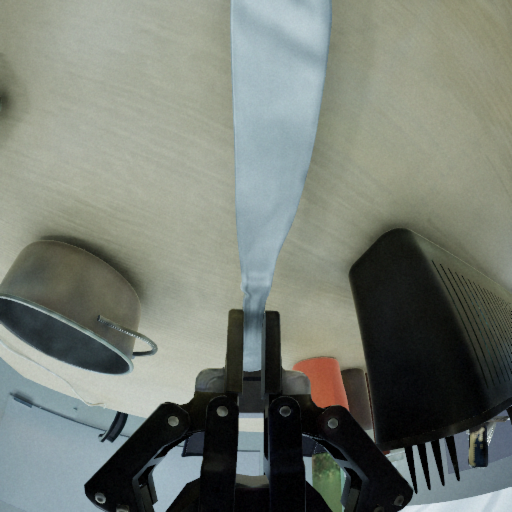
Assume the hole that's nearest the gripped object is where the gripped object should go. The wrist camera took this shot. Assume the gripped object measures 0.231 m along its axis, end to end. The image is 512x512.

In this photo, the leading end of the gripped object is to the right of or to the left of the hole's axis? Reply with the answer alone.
left
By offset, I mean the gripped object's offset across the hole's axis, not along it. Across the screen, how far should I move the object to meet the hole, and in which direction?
5 mm to the right
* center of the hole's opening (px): (254, 378)
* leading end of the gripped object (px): (249, 370)
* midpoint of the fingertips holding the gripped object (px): (253, 317)
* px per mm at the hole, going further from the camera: 1.1
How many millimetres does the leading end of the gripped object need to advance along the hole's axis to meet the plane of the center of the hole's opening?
Unclear at this size: about 11 to 34 mm. A closer look would help.
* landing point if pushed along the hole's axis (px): (247, 377)
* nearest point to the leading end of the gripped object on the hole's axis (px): (256, 371)
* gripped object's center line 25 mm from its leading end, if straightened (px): (251, 359)
